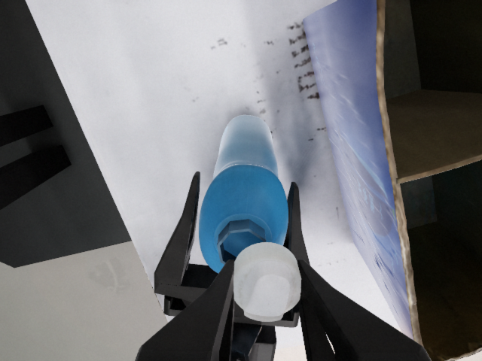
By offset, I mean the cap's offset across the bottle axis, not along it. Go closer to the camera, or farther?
Closer.
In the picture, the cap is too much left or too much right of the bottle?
Too much right
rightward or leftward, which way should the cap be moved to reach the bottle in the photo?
leftward
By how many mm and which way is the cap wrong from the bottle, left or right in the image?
11.3 mm right
